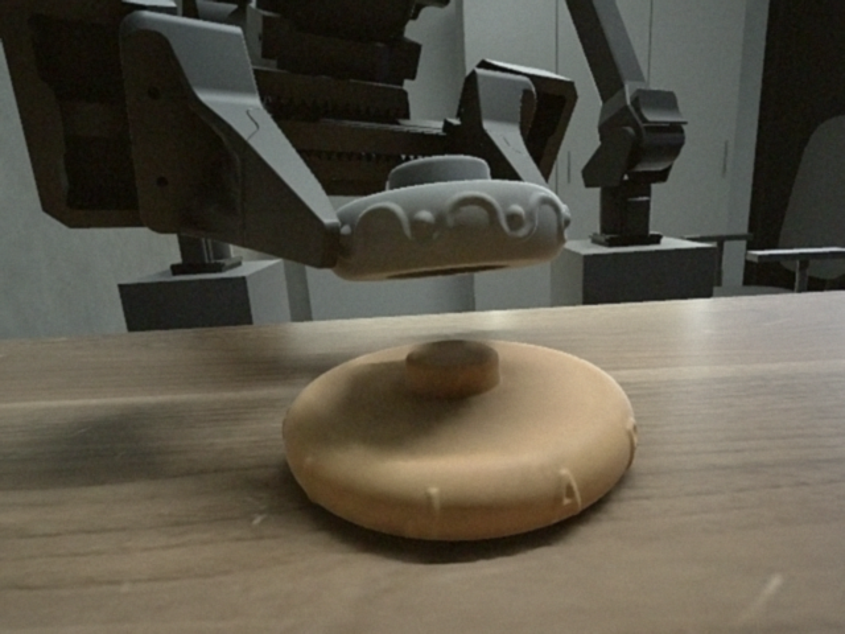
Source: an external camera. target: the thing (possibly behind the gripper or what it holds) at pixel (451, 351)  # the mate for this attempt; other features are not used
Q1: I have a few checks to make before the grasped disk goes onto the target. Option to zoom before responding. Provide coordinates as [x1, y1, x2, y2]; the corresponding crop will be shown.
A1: [300, 130, 650, 480]
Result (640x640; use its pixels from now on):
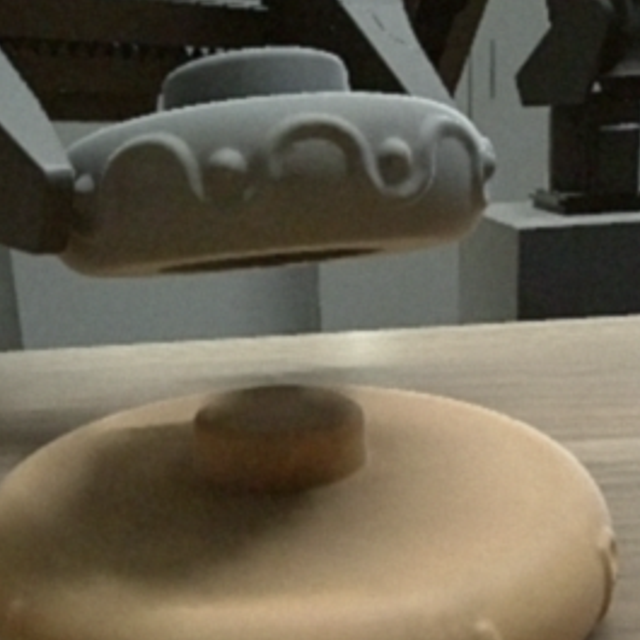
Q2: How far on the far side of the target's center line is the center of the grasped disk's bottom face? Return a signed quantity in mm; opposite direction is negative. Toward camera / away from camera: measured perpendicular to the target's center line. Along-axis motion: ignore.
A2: -4.1
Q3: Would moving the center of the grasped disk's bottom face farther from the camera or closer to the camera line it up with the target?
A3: farther
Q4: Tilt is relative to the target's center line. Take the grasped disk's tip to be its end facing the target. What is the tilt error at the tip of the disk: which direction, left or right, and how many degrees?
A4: Right, 2°
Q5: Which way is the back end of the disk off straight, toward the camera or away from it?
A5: Away from the camera, by 12°.
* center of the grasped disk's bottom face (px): x=269, y=260
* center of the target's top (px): x=277, y=406
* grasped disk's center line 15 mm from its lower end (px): x=260, y=153
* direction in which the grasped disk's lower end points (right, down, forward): [0.09, 1.00, 0.04]
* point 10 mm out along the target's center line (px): x=273, y=342
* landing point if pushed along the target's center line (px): x=277, y=414
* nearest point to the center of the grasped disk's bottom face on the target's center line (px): x=269, y=256
